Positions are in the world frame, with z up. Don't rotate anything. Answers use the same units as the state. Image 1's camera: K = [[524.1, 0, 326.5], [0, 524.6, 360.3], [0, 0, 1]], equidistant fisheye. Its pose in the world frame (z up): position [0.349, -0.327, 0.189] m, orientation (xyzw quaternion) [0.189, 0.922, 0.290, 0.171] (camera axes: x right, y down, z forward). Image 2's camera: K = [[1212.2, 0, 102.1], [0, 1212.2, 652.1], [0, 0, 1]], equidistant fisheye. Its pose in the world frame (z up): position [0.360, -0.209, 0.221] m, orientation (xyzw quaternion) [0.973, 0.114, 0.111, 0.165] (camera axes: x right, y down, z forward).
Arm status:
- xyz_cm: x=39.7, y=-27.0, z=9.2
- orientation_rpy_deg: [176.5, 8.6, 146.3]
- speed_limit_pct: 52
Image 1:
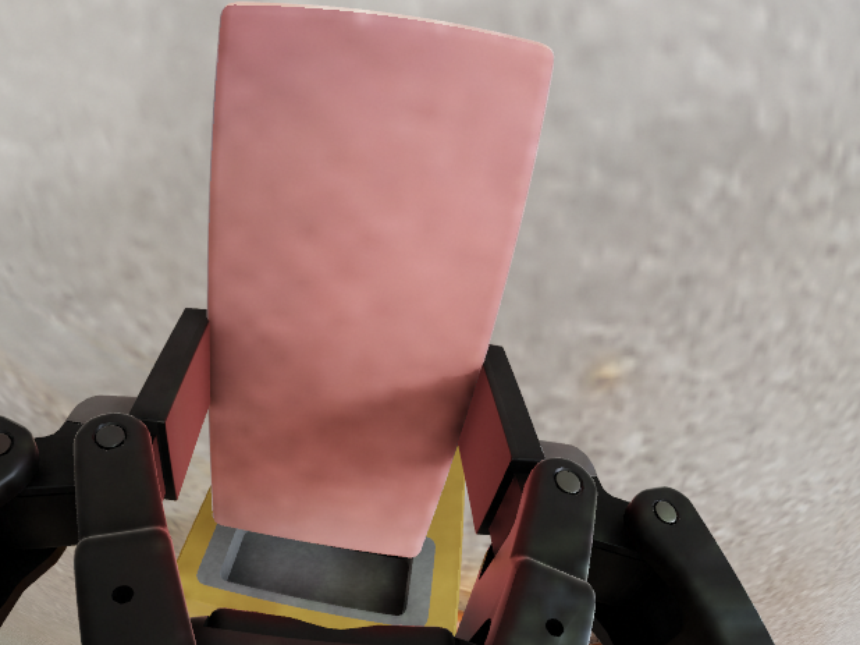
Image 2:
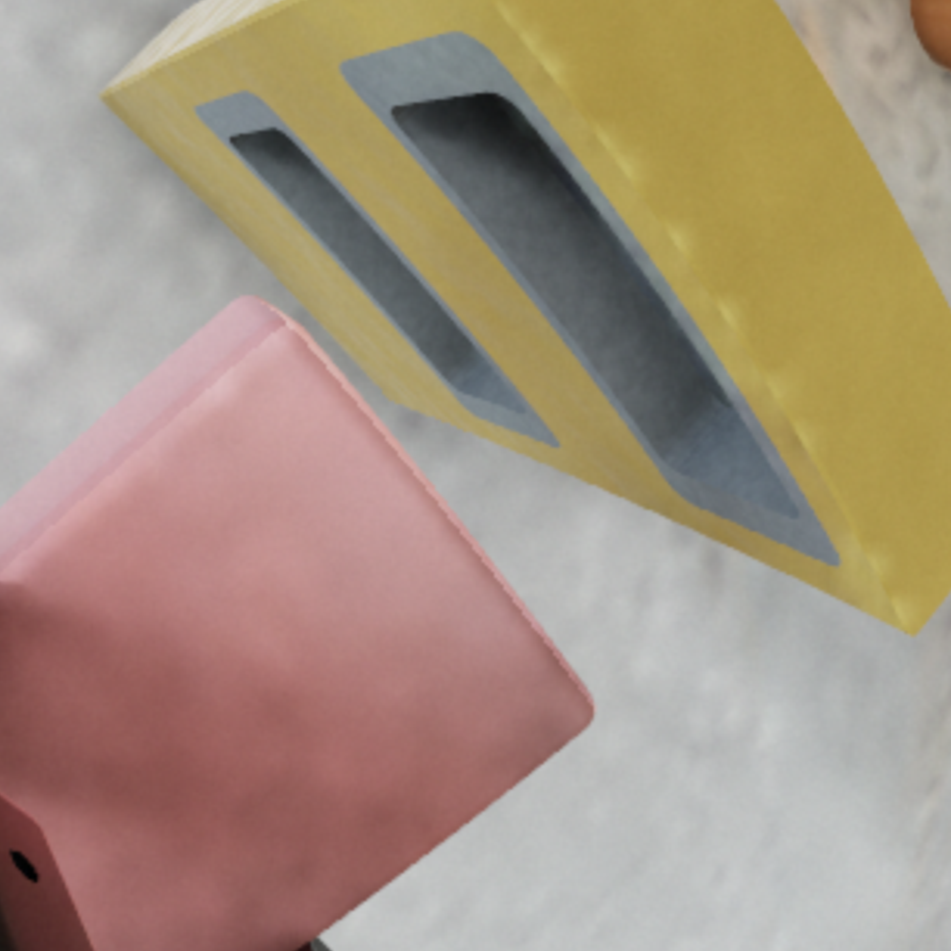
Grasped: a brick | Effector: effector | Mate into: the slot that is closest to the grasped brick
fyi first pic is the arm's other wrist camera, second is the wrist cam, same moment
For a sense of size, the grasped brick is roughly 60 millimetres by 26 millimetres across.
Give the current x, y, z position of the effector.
x=39.7, y=-27.0, z=9.2
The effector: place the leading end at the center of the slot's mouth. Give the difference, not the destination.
x=1.5, y=2.7, z=-0.1
